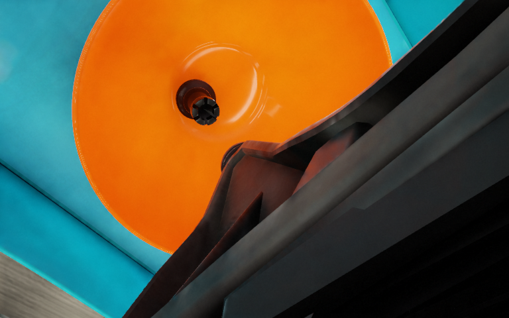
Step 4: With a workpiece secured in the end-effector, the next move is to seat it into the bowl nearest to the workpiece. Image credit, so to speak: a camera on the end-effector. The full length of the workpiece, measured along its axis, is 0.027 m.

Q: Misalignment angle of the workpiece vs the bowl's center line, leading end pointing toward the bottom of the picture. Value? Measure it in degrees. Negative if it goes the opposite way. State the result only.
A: 4

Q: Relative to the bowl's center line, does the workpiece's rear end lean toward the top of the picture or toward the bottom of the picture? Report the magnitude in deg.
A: Up, 4 degrees

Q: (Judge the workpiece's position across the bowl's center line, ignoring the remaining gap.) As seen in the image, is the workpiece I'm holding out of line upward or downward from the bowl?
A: downward

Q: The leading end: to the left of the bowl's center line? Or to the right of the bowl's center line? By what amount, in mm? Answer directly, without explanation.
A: Left, 3 mm

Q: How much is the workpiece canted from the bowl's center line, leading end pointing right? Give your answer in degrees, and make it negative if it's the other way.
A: -2
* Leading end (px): (243, 164)
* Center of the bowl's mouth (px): (251, 121)
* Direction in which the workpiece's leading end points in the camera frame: [-0.32, -0.27, 0.91]
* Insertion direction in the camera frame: [-0.30, -0.34, 0.89]
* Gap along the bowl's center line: 1 mm
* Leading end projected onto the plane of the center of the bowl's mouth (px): (243, 163)
